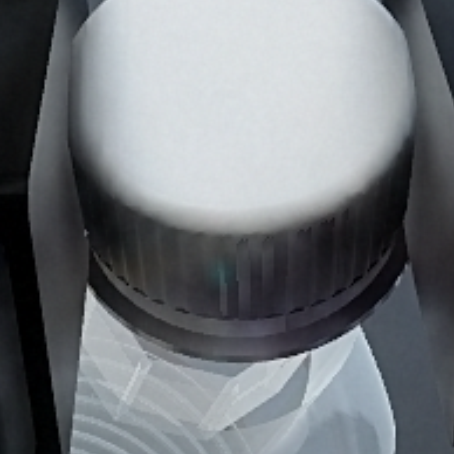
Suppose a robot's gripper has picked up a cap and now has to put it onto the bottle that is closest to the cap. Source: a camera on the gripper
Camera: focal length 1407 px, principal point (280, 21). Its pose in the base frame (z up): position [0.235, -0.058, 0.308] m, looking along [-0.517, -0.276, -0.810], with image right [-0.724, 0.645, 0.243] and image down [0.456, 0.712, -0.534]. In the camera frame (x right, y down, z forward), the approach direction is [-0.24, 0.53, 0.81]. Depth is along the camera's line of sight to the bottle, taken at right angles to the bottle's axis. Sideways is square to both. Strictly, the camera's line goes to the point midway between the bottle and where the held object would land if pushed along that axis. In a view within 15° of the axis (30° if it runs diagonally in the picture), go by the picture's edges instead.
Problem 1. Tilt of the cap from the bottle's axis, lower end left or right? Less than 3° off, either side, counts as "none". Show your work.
Lower end at (243, 207)
10 mm back along its center line: (240, 129)
If it were straight, that would be at (273, 149)
The difference has a component of 38.5 px left
At about 13.72 px/mm, that's 38.5 / 13.72 = 2.8 mm
Its tail end leans asin(2.8 / 10) = 16° that way, so its lower end points right
Answer: right

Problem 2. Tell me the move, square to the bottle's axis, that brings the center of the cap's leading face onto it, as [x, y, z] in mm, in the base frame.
[0.5, 0.1, 0.0]

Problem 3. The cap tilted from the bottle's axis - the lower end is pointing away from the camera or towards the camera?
towards

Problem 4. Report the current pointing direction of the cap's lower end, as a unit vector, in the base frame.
[-0.08, 0.27, -0.96]

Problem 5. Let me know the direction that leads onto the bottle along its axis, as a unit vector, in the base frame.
[0.00, 0.00, -1.00]

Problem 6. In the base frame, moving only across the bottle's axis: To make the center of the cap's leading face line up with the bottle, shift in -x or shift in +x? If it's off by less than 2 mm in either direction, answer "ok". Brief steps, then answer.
Move right ≈ -0.1 mm, along [-0.41, 0.91, 0.00]
Move away from the camera ≈ -0.5 mm, along [-0.91, -0.41, 0.00]
x: -0.1 × -0.41 + -0.5 × -0.91 = 0.5 mm
Answer: ok

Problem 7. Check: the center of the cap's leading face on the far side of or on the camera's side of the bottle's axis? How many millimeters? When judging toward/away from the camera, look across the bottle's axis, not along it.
far side, 0.5 mm
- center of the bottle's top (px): (209, 271)
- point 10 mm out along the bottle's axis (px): (234, 222)
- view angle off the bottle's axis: 26°
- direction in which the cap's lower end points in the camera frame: [0.00, 0.67, 0.74]
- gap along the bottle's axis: 11.8 mm
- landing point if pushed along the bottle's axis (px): (212, 267)
